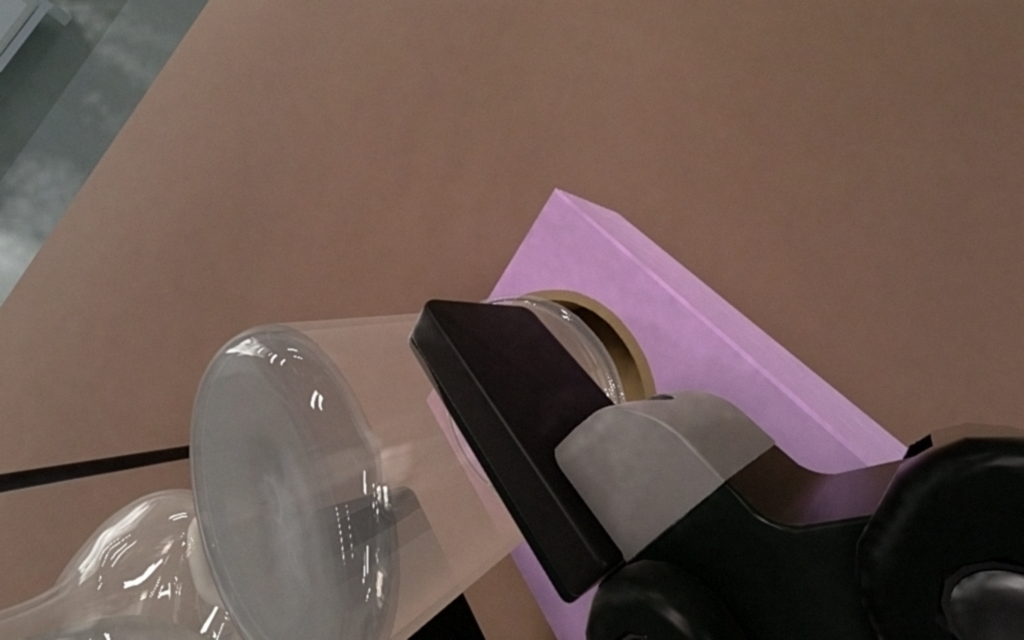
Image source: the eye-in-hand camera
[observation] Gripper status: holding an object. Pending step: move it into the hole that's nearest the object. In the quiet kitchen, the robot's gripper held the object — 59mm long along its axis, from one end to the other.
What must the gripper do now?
Tilt the object's back end 7 deg toward the top of the picture and 6 deg further from the camera, pivoting on its leading end. Shift the object 0.6 mm toward the bottom of the picture and 0.8 mm further from the camera. Then guide it straight in.
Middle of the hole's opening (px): [551, 399]
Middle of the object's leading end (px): [523, 400]
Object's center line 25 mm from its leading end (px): [445, 430]
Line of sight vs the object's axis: 38 deg
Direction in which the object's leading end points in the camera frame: [0.59, -0.07, 0.80]
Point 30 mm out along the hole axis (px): [456, 414]
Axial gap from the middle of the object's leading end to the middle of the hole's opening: 10.9 mm
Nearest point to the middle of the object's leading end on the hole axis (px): [521, 404]
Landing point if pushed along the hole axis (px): [553, 396]
